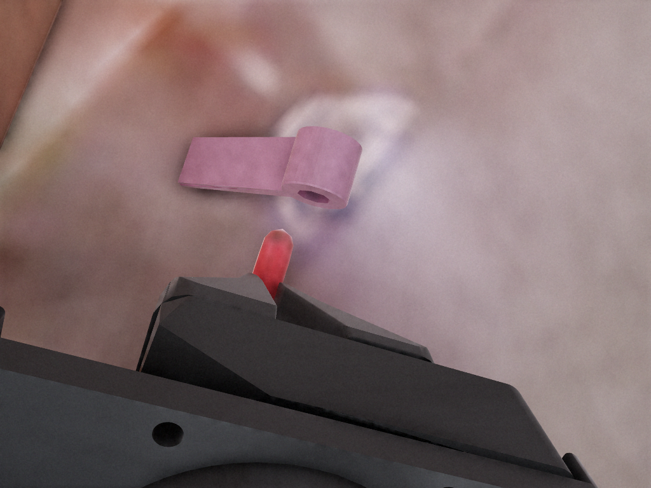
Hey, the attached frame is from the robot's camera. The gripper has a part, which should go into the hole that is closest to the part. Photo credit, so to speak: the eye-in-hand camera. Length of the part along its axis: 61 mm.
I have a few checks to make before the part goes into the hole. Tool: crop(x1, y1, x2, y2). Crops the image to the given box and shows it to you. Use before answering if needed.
crop(160, 130, 360, 330)
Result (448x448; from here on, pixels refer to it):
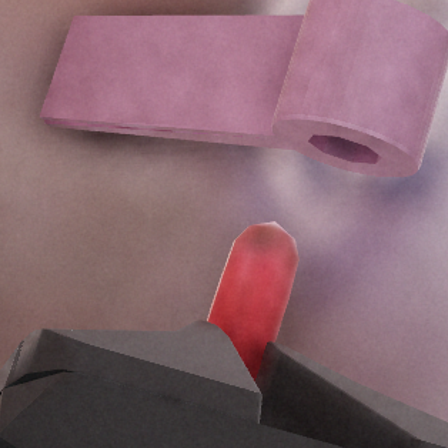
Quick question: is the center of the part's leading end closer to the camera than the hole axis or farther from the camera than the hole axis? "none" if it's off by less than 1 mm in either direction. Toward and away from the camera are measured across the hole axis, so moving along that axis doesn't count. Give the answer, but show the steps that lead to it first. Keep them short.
Leading end at [274, 221], hole at [344, 149]
Gap along the axis ≈ 13.2 mm
Pushed straight in, it lands at [300, 132]
Its miss has a component of 3.6 px closer to the camera
Scale that way ≈ 1.95 px/mm
Offset = 3.6 / 1.95 = 1.8 mm
So: Closer
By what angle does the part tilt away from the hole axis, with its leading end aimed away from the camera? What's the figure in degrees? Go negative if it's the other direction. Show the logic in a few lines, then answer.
If it were straight, the part would be seen about 78° from end-on
It's seen about 85° from end-on
Its tail end leans 85 - 78 = 7° farther from the camera, so its leading end points closer to the camera
So: -7
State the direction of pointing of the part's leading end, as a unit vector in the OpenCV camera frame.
[0.27, -0.96, 0.07]
